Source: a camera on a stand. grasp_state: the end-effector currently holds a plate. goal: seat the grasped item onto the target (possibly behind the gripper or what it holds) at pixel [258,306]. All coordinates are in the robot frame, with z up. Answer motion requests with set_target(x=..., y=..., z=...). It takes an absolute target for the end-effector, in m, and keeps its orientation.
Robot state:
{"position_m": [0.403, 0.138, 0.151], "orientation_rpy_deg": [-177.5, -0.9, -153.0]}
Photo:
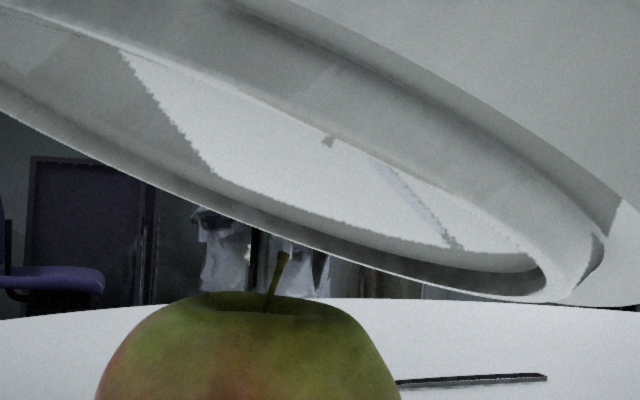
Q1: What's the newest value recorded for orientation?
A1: [-177.5, -0.9, -153.0]
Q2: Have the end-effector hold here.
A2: set_target(x=0.403, y=0.138, z=0.151)
